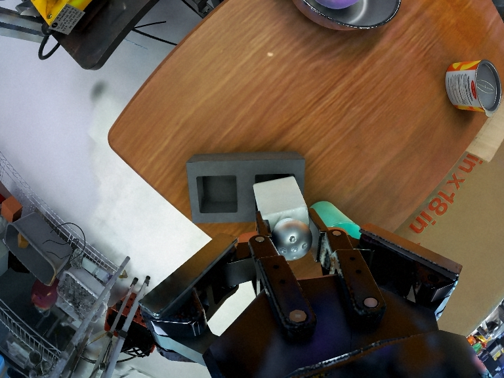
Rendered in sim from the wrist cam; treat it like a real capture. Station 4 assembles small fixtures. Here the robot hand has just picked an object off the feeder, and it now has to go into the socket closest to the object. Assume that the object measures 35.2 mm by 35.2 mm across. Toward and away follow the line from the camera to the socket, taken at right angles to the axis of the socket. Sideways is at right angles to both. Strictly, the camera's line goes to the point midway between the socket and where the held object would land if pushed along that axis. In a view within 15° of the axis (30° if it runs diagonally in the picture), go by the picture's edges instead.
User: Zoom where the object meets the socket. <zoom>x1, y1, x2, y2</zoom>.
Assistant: <zoom>220, 160, 340, 280</zoom>
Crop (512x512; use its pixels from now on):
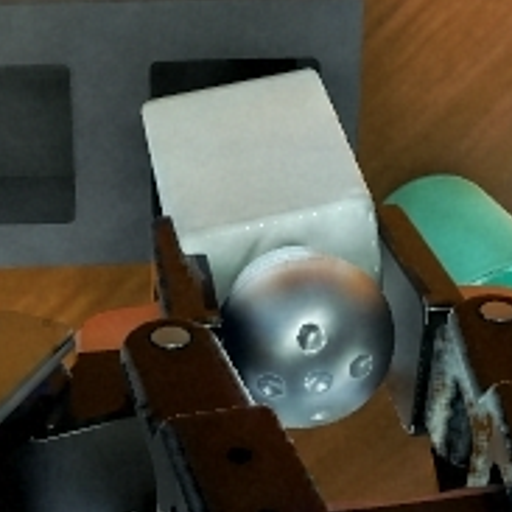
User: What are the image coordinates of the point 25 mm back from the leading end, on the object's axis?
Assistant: (261, 216)
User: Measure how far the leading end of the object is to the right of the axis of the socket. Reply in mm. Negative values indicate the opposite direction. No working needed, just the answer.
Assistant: -0.2
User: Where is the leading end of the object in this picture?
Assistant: (243, 165)
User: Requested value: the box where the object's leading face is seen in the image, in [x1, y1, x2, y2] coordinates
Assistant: [139, 65, 339, 260]
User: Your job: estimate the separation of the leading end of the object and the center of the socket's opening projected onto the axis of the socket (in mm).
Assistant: 15.5
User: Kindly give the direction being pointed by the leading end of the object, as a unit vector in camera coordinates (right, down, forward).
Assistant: [-0.03, -0.32, 0.95]
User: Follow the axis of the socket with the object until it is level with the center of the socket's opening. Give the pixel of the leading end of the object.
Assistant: (234, 140)
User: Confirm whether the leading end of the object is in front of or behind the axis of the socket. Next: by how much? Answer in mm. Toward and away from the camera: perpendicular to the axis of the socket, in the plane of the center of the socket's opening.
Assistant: 0.2 mm in front
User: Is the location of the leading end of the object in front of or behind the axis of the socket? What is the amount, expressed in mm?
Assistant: 0.2 mm in front
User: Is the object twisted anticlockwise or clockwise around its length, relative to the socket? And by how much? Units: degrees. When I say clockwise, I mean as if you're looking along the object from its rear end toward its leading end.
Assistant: 10.2° anticlockwise
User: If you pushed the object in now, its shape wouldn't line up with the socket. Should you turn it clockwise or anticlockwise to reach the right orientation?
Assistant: Turn it clockwise.
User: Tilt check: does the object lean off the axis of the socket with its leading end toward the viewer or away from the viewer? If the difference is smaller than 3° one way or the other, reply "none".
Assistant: none
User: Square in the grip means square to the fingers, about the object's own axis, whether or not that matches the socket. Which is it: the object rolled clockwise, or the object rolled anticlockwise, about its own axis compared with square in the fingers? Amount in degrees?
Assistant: 9.7° anticlockwise
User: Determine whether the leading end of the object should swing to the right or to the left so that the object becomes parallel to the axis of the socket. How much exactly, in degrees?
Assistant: 0.1° right
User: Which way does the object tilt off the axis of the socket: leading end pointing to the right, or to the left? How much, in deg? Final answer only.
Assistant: 0.1° left
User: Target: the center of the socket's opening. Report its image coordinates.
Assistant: (235, 140)
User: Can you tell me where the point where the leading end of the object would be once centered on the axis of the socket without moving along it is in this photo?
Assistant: (244, 166)
